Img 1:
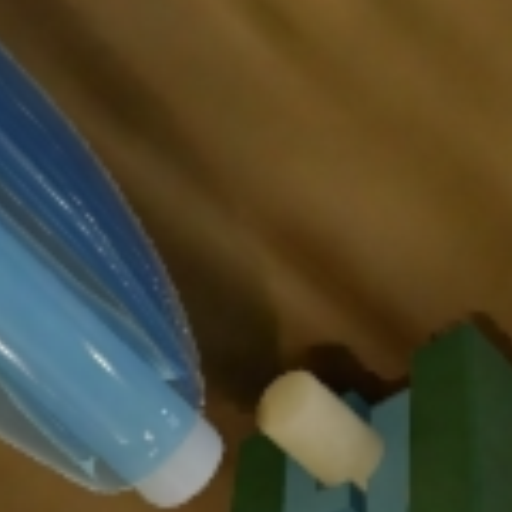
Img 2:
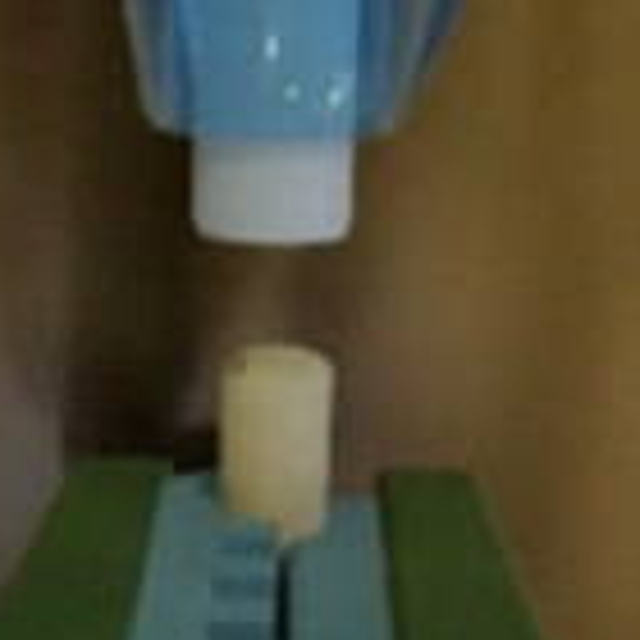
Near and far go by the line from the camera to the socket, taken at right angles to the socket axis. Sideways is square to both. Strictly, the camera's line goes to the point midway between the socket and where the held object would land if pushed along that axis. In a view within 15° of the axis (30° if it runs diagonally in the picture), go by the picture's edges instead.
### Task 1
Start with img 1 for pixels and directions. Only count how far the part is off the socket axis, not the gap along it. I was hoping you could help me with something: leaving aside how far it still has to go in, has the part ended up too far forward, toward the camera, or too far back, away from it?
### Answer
back
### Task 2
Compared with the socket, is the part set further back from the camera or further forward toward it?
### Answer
Further back
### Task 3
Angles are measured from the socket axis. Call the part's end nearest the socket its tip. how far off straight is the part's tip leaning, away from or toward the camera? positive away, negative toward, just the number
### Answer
-5°
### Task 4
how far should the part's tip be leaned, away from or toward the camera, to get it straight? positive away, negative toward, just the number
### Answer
+5°
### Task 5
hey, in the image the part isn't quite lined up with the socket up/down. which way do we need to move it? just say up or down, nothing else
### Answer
down
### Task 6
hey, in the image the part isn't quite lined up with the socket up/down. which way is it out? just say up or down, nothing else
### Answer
up
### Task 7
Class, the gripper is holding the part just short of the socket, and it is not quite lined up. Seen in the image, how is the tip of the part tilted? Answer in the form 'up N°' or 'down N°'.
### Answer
down 2°
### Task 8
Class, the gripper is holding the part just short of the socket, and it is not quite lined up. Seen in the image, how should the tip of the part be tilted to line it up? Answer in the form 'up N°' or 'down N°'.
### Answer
up 2°
